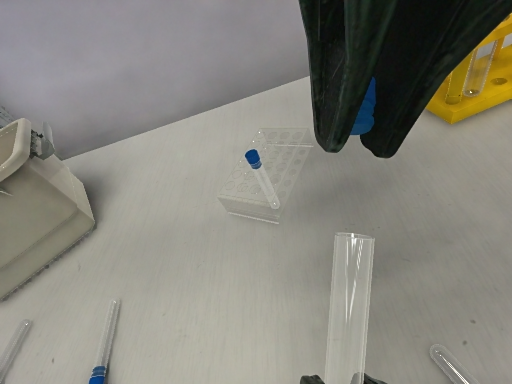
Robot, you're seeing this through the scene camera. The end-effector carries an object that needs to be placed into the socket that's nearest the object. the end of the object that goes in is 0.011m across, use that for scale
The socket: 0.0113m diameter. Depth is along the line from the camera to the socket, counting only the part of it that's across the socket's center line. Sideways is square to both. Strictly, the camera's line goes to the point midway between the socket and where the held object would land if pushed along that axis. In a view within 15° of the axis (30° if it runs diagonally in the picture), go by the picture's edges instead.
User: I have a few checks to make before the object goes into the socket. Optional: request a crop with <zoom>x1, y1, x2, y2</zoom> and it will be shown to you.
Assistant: <zoom>210, 100, 410, 300</zoom>
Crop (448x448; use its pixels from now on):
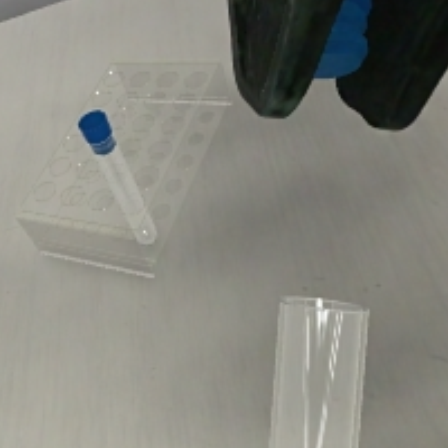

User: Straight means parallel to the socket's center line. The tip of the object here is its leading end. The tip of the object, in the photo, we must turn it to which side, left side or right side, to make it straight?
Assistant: left

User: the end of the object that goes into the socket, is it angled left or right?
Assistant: right

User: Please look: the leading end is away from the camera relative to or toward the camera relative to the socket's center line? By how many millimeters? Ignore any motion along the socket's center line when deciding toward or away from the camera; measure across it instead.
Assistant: Can't tell exactly from this view: somewhere between 8 mm toward and 4 mm away. I'd look again from closer, or from another side.

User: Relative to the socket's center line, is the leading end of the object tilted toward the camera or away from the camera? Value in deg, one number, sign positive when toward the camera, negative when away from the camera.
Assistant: 8

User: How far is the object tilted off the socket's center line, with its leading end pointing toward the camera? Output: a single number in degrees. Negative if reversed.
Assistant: 8

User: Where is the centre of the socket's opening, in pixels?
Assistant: (323, 303)

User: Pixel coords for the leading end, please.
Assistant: (327, 66)

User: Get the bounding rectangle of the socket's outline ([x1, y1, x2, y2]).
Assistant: [282, 296, 366, 310]

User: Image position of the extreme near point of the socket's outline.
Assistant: (323, 308)

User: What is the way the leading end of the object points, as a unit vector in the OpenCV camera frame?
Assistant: [-0.05, 0.98, -0.18]

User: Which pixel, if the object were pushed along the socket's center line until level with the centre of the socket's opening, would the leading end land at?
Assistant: (310, 300)

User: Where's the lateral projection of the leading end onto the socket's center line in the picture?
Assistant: (341, 62)
